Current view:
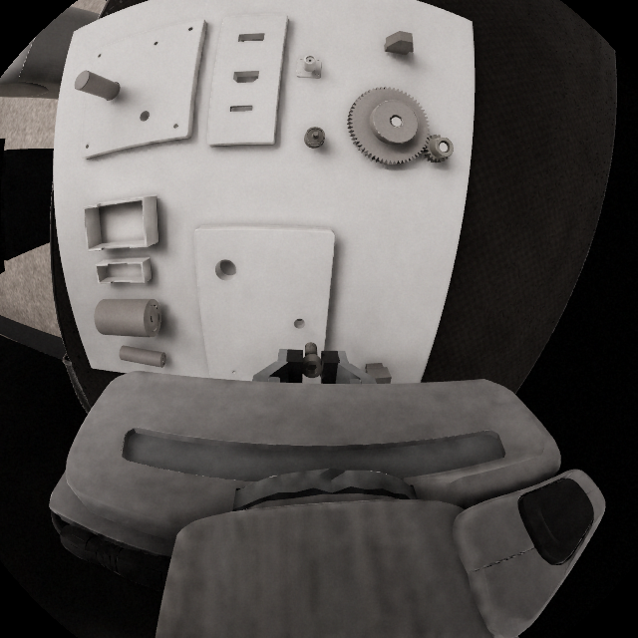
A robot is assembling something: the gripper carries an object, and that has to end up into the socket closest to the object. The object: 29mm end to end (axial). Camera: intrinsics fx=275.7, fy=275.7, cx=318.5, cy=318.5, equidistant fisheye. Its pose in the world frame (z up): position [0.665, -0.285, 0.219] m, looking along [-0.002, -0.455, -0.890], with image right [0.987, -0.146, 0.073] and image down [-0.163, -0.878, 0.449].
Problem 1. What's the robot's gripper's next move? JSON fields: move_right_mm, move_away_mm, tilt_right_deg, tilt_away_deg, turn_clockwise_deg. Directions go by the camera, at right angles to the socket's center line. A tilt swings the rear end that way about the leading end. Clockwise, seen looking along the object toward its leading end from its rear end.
{"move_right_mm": -7.5, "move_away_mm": 2.5, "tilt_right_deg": 1, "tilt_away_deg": 4, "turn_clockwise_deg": 0}
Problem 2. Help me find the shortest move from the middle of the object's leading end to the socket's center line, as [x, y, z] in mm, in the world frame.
[-7.7, -1.5, 0.0]
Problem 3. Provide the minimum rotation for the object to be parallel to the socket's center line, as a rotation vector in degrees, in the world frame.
[4, 1, 0]
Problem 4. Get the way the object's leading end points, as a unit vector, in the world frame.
[0.01, -0.08, -1.00]
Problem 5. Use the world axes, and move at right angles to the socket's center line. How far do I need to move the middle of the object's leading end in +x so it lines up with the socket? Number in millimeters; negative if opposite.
-7.7
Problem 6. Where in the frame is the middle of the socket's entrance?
(299, 323)
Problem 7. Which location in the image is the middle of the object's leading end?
(310, 347)
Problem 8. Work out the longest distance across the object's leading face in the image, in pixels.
12 px
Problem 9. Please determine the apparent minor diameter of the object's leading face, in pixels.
10 px
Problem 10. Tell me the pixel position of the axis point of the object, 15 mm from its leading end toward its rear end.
(311, 358)
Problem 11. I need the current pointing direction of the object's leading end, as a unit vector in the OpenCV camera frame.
[-0.05, -0.38, 0.92]
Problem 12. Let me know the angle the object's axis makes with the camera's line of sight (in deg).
28 deg
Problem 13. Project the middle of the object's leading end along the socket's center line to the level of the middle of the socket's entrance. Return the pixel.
(308, 320)
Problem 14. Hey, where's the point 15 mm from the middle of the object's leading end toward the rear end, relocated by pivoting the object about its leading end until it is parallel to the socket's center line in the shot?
(312, 359)
